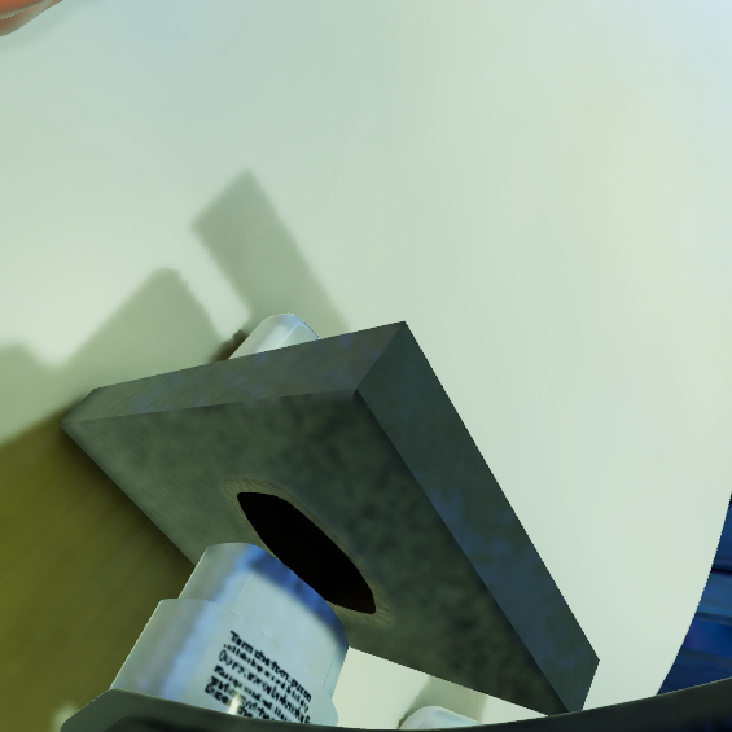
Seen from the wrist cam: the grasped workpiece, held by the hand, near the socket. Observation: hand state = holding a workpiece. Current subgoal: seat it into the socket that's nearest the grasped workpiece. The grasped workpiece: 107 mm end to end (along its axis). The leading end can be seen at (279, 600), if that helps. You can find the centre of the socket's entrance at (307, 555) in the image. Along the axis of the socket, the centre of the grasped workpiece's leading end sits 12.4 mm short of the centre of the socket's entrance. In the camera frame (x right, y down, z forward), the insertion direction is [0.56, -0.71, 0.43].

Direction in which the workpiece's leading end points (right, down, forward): [0.40, -0.70, 0.59]
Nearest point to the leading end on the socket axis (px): (278, 599)

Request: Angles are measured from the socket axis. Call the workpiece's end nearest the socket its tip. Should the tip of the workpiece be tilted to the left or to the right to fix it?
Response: The tip should be tilted to the right.

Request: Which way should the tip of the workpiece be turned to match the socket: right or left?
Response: Right

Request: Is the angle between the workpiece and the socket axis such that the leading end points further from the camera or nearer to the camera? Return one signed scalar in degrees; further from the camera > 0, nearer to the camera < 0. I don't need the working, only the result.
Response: 9.5

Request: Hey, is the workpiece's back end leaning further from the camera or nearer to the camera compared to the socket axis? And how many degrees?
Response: Nearer, 9.5°

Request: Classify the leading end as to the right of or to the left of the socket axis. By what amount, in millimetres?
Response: 0 mm
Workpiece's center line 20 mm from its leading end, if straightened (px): (226, 680)
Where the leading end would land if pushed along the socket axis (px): (308, 555)
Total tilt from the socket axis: 12.9°
